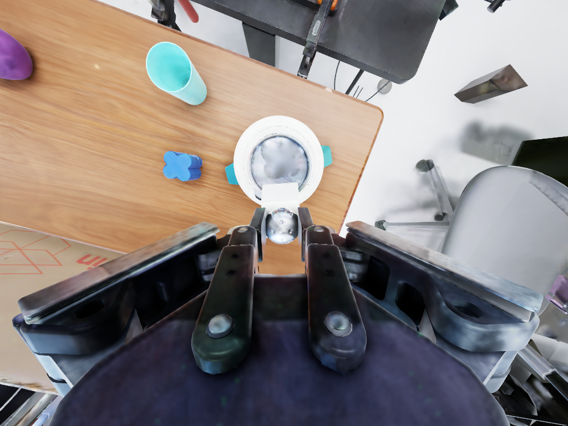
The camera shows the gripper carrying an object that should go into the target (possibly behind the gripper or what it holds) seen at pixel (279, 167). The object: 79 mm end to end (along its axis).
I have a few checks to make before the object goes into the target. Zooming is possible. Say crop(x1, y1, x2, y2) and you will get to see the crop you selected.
crop(170, 110, 360, 300)
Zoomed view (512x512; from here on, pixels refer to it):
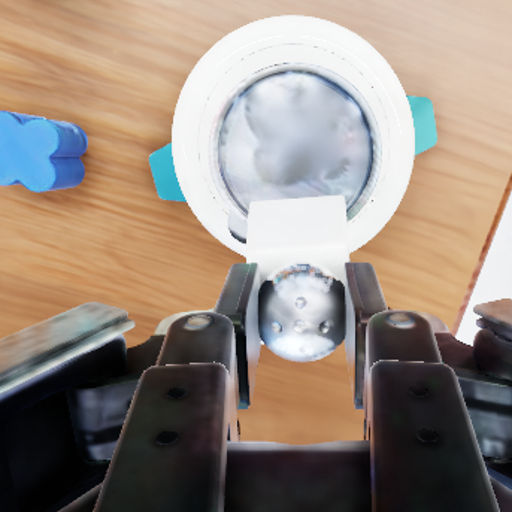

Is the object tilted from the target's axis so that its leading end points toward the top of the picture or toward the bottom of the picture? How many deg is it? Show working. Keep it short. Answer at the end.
Leading end at (300, 243)
50 mm back along its center line: (301, 290)
If it were straight, that would be at (305, 270)
The difference has a component of 19.6 px toward the bottom of the picture
At about 3.36 px/mm, that's 19.6 / 3.36 = 5.8 mm
Its tail end leans asin(5.8 / 50) = 7° that way, so its leading end points toward the top of the picture
=> Up, 7°

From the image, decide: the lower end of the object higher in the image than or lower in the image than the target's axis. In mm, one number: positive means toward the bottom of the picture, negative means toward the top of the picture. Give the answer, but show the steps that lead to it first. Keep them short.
Leading end at (300, 243), target at (295, 154)
Gap along the axis ≈ 2.8 mm
Pushed straight in, it lands at (299, 242)
Its miss has a component of 87.4 px toward the bottom of the picture
Scale that way ≈ 2.66 px/mm
Offset = 87.4 / 2.66 = 32.9 mm
=> 32.9

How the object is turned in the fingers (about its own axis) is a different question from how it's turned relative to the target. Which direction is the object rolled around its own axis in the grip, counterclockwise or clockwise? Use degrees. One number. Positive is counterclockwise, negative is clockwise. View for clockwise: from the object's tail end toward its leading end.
4

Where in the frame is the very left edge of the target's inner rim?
(217, 154)

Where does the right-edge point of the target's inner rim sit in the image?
(373, 154)

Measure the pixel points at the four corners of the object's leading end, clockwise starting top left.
(248, 201), (344, 194), (348, 282), (258, 289)

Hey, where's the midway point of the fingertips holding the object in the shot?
(302, 296)

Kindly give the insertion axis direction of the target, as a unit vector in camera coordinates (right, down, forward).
[-0.04, -0.22, 0.97]

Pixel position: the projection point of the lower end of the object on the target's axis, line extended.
(296, 154)
